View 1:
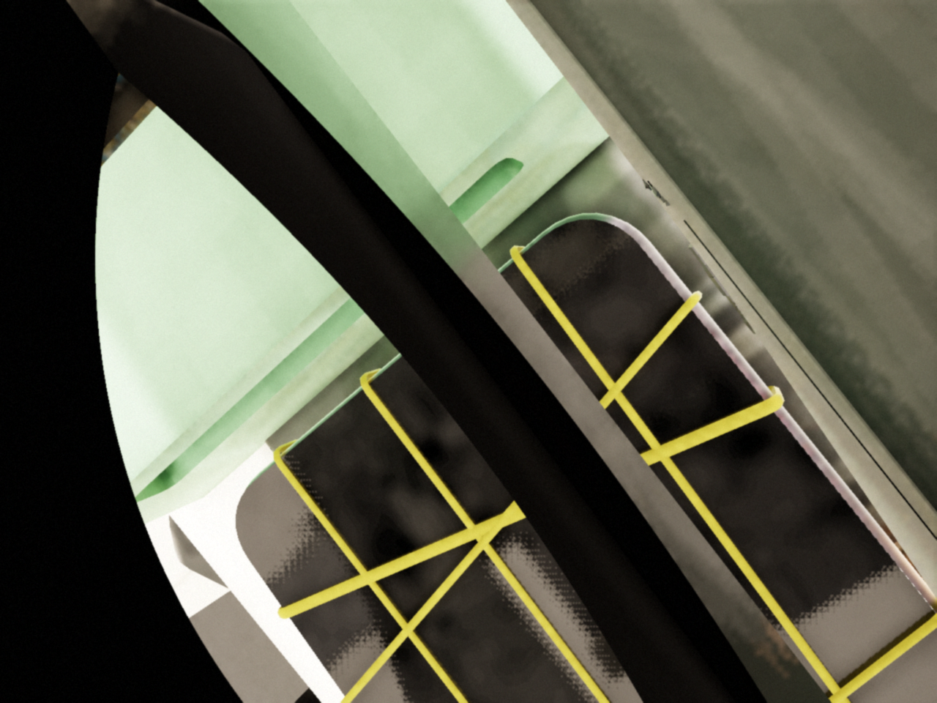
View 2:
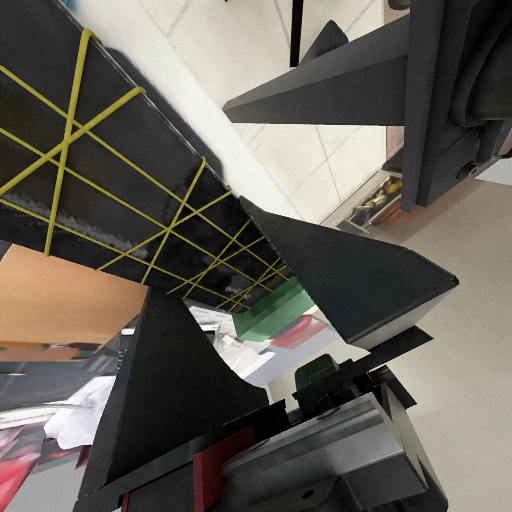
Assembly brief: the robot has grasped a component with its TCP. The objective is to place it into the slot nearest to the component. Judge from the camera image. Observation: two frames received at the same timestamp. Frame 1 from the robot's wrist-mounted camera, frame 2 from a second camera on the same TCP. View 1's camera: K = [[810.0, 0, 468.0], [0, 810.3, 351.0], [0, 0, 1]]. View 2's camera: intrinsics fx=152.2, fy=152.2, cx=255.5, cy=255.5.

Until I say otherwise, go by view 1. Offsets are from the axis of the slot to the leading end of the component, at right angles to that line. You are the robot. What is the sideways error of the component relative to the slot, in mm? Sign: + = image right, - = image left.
+8 mm
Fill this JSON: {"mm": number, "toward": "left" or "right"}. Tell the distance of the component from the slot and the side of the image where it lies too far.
{"mm": 8, "toward": "right"}
